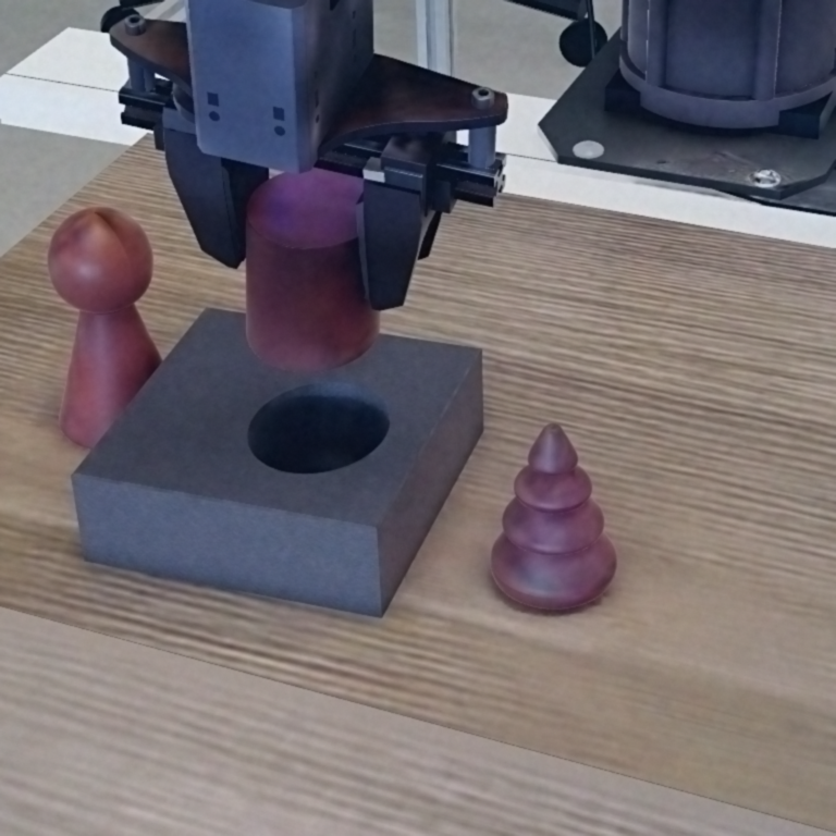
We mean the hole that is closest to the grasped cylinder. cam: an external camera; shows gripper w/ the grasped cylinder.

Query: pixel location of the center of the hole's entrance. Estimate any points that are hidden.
(319, 426)
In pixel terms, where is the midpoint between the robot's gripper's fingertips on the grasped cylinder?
(317, 263)
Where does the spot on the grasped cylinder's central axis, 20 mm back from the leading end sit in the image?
(314, 267)
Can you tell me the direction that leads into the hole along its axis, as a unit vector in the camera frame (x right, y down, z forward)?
[0.03, 0.83, 0.56]
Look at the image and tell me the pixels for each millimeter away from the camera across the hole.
2.0
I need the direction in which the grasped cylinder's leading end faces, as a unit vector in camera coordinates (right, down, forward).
[-0.05, 0.79, 0.60]
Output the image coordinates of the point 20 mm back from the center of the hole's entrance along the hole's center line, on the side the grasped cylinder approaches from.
(314, 367)
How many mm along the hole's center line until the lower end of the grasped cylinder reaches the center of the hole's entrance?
35.4 mm
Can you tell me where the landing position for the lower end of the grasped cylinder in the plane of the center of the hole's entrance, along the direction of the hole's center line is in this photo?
(321, 436)
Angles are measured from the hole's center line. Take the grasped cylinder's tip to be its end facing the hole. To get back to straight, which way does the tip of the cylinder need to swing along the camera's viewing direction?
Toward the camera
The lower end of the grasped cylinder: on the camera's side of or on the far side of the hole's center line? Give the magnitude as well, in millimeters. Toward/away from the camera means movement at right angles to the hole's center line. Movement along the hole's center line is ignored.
5.0 mm to the camera's side
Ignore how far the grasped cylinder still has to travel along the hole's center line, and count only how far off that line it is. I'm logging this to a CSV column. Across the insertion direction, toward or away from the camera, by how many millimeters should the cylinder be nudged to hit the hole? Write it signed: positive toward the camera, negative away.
-5.0
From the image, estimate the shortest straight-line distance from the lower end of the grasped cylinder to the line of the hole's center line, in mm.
5.0
